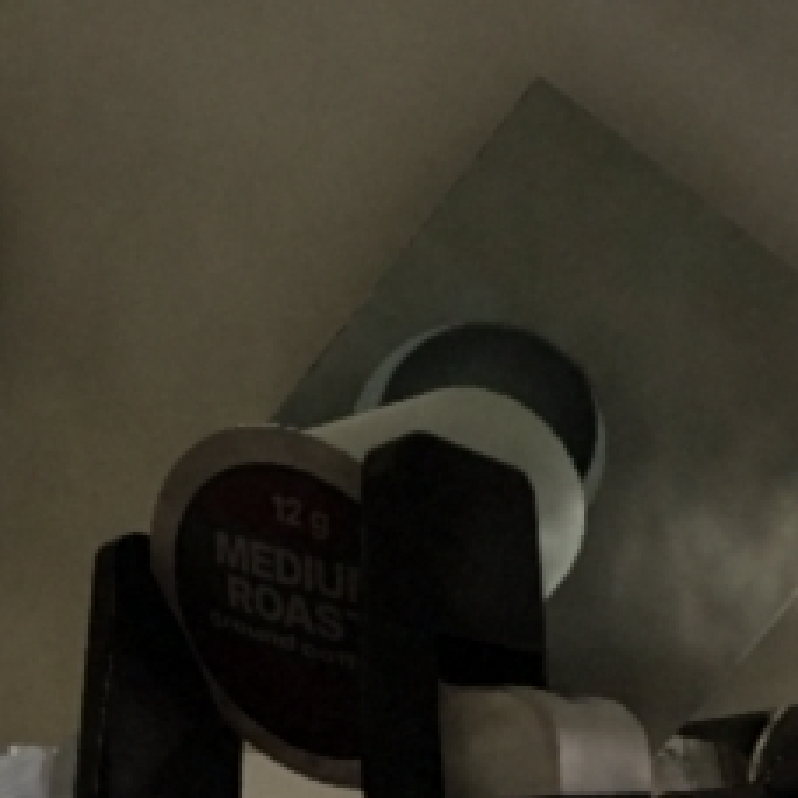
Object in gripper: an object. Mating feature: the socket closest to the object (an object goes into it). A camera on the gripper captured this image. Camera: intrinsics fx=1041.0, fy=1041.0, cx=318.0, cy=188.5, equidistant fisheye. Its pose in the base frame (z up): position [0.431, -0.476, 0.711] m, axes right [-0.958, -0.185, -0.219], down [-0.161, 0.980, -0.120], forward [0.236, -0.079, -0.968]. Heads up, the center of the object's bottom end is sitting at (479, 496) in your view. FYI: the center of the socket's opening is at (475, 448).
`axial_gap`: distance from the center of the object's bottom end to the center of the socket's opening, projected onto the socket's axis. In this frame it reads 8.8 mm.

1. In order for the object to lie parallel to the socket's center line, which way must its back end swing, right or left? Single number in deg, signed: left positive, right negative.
-25
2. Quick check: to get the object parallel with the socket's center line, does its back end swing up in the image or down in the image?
up
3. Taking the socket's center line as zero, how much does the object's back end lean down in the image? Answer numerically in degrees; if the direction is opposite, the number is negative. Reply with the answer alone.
11
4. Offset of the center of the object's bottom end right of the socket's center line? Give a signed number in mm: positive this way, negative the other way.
1
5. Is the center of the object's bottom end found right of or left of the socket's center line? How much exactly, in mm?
1 mm right
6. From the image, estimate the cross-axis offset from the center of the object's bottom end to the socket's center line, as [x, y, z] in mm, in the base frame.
[2.5, -6.0, 0.0]
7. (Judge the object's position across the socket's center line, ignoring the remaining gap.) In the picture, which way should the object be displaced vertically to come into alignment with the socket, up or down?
Up
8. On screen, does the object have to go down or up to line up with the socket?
Up
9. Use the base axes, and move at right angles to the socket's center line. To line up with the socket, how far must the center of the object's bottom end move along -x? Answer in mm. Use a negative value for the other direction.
-3
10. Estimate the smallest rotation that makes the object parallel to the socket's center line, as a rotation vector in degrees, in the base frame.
[16, -23, 0]
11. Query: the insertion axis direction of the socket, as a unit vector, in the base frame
[0.00, 0.00, -1.00]
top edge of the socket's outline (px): (475, 319)
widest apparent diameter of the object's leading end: 230 px
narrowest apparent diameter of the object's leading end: 191 px
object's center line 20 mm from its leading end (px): (408, 544)
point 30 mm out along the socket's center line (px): (459, 476)
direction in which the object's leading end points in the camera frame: [0.61, -0.10, 0.79]
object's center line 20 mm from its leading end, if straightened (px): (469, 522)
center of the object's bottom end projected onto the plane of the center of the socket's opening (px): (483, 487)
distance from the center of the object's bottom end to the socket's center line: 7 mm
